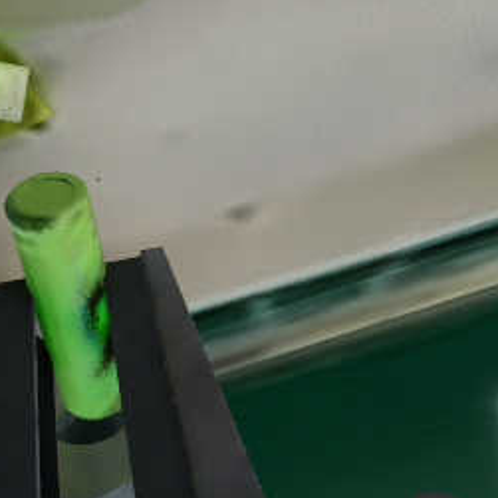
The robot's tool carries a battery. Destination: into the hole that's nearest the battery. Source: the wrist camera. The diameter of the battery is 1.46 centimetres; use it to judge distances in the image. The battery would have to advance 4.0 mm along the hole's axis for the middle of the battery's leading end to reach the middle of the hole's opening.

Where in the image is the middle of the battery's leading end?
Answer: (96, 392)

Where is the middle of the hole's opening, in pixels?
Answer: (89, 422)

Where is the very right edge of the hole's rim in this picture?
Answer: (126, 414)

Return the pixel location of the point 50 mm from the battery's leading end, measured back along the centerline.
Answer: (47, 204)

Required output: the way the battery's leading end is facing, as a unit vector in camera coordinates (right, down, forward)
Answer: [0.19, 0.79, 0.58]

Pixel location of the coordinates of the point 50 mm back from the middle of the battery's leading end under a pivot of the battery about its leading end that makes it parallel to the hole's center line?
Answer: (50, 160)

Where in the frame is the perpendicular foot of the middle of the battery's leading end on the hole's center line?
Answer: (85, 405)

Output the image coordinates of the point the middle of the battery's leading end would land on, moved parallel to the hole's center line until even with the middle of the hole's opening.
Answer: (100, 409)

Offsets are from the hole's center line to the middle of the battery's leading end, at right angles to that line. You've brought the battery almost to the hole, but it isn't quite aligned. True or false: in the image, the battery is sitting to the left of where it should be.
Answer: False

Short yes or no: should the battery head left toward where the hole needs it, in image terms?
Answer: Yes

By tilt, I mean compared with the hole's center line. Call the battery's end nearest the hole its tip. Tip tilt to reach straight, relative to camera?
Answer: 21° toward the camera.

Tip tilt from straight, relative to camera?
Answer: 21° away from the camera.

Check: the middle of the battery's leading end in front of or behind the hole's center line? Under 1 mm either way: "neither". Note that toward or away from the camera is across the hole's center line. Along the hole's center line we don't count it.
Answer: behind
